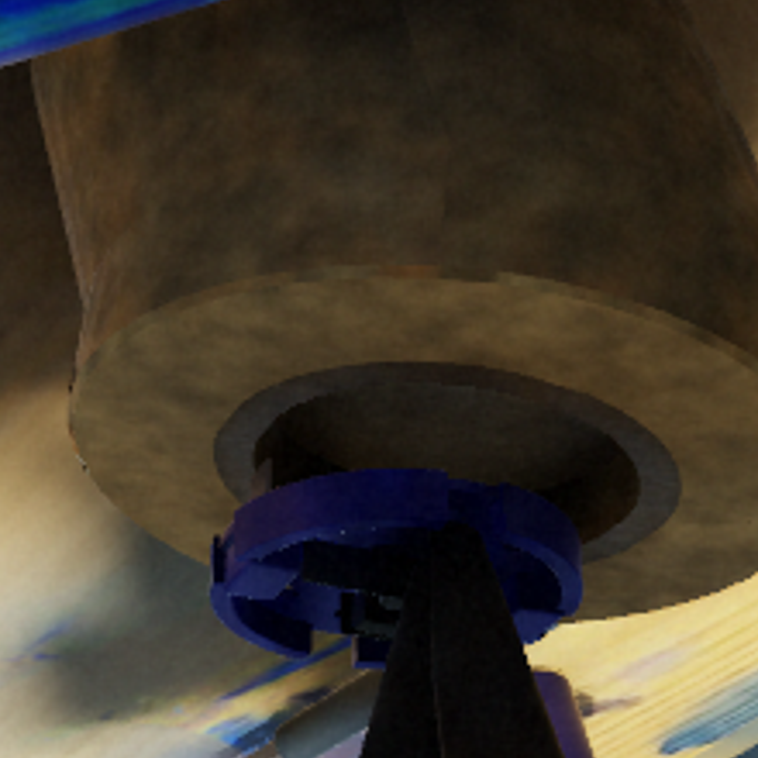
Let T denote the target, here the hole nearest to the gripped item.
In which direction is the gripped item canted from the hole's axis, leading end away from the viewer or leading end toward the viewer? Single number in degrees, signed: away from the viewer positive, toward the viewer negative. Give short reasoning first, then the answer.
Leading end at (394, 493)
10 mm back along its center line: (396, 615)
If it were straight, that would be at (381, 616)
The difference has a component of 0.8 px toward the viewer
At about 5.3 px/mm, that's 0.8 / 5.3 = 0.2 mm
Its tail end leans asin(0.2 / 10) = 1° that way, so its leading end points away from the viewer
=> +1
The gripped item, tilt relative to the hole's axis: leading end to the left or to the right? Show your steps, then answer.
Leading end at (394, 493)
10 mm back along its center line: (396, 615)
If it were straight, that would be at (381, 616)
The difference has a component of 15.1 px to the right
At about 13.77 px/mm, that's 15.1 / 13.77 = 1.1 mm
Its tail end leans asin(1.1 / 10) = 6° that way, so its leading end points to the left
=> Left
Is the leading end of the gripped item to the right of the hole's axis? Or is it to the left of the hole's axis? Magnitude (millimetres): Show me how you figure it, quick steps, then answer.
Leading end at (394, 493), hole at (445, 479)
Gap along the axis ≈ 2.9 mm
Pushed straight in, it lands at (398, 458)
Its miss has a component of 48.9 px to the left
Scale that way ≈ 13.15 px/mm
Offset = 48.9 / 13.15 = 3.7 mm
=> 3.7 mm left
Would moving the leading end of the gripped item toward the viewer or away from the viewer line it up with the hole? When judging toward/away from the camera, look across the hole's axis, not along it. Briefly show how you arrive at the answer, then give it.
Leading end at (394, 493), hole at (445, 479)
Gap along the axis ≈ 2.9 mm
Pushed straight in, it lands at (398, 458)
Its miss has a component of 15.7 px toward the viewer
Scale that way ≈ 5.93 px/mm
Offset = 15.7 / 5.93 = 2.6 mm
=> Away
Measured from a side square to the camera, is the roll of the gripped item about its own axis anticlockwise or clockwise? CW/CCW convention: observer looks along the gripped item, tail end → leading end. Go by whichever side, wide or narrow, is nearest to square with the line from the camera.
Clockwise
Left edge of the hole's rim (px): (252, 460)
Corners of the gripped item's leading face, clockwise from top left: (266, 456), (535, 507), (513, 526), (249, 478)
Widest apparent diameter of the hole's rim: 387 px
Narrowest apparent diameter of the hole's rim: 174 px
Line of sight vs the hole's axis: 63 degrees
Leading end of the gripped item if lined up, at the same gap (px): (442, 513)
